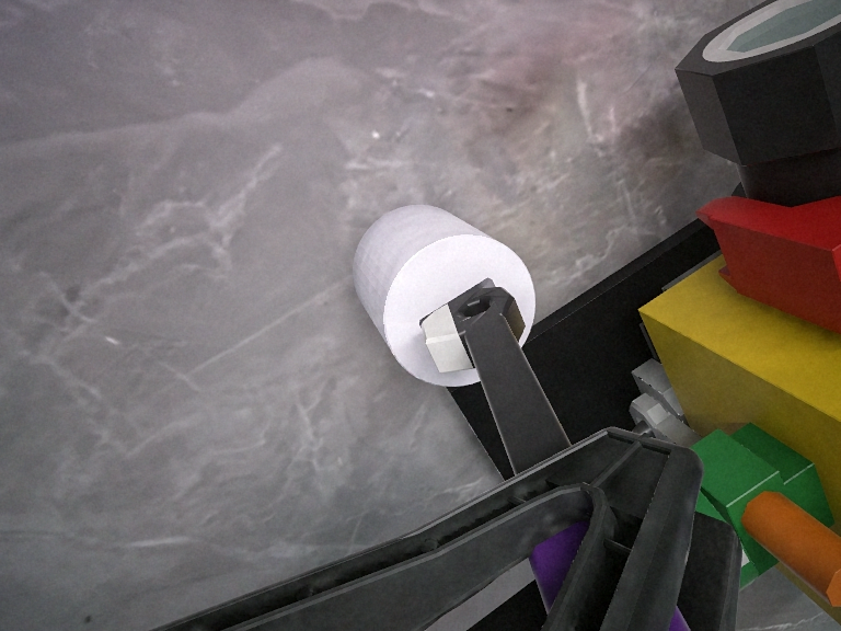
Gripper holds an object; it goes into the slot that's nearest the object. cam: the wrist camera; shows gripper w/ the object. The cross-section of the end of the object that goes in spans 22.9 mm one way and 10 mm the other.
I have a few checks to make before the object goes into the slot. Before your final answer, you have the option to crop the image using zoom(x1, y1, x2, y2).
zoom(340, 110, 700, 470)
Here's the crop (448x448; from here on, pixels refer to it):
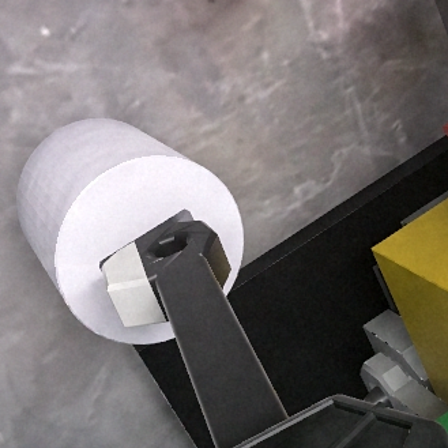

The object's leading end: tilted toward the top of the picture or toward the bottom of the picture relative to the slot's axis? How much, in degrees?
up, 5 degrees

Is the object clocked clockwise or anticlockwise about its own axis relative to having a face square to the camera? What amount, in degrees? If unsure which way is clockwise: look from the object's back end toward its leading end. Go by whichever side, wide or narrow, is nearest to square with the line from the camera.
anticlockwise, 1 degree

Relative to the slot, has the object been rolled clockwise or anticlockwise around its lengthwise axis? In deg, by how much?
clockwise, 5 degrees

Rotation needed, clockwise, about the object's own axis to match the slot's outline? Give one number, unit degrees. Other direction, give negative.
-5

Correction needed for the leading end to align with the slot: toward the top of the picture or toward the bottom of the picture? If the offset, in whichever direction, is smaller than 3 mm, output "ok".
down
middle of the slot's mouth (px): [152, 254]
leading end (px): [159, 251]
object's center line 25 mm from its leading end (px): [183, 310]
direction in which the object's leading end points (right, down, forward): [-0.10, -0.41, 0.91]
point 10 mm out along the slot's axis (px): [167, 268]
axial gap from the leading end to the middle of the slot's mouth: 16.8 mm
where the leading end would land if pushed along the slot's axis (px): [134, 228]
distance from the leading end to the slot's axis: 7.7 mm
